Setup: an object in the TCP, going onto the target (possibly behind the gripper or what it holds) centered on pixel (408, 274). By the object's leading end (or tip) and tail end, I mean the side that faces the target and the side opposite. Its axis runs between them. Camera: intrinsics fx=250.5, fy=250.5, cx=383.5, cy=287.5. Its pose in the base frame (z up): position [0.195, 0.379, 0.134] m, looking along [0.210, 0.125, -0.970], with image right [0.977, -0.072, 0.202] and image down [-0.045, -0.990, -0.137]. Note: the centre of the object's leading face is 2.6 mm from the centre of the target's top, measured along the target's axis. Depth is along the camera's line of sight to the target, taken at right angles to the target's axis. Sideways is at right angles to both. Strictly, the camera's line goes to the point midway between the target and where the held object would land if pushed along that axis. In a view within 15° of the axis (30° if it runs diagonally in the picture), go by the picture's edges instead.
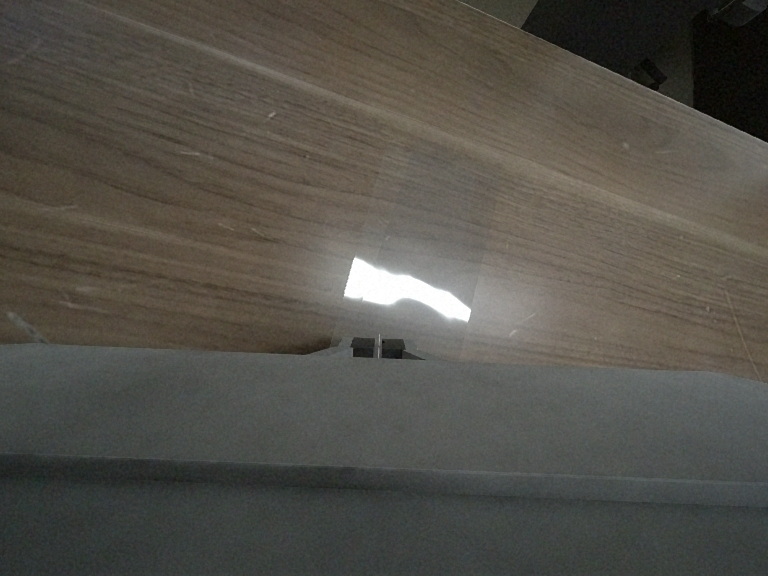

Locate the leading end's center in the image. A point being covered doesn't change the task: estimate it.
(429, 267)
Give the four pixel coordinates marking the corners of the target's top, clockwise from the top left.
(386, 139), (481, 175), (433, 428), (312, 405)
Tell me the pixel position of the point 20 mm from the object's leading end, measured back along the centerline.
(445, 257)
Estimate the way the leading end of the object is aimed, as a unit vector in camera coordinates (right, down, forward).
[-0.21, 0.15, 0.96]
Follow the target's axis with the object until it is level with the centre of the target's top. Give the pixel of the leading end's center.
(427, 268)
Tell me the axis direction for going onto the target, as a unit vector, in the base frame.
[0.00, 0.00, -1.00]
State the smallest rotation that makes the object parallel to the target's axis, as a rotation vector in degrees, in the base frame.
[1, -1, 0]
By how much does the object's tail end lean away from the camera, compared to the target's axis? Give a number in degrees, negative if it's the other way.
+1
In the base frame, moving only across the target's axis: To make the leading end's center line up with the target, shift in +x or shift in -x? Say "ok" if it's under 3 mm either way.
-x
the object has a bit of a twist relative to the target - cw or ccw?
cw
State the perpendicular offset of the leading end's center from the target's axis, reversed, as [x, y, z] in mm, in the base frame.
[-11.7, -3.4, 0.0]
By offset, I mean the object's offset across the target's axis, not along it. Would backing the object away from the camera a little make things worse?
Yes
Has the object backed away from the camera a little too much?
Yes
